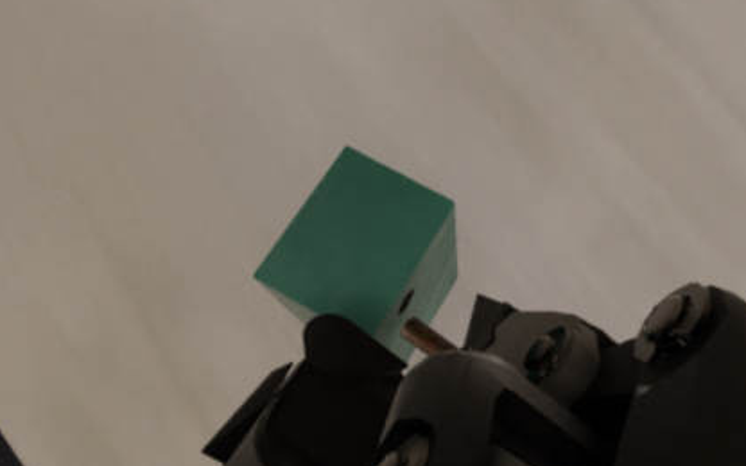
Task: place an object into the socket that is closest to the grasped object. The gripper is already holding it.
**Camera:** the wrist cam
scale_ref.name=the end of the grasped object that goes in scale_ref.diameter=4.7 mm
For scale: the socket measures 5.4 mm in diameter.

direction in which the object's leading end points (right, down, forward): [-0.81, -0.53, 0.25]
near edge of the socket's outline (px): (403, 300)
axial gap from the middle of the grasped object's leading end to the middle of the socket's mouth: 2.7 mm
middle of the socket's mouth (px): (406, 302)
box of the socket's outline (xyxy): [399, 290, 412, 313]
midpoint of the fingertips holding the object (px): (478, 359)
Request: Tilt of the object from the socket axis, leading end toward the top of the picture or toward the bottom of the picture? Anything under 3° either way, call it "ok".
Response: up
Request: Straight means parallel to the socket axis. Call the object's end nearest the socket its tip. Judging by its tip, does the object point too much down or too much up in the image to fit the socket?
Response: up
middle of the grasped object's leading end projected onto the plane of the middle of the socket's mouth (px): (395, 318)
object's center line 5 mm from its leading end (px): (425, 339)
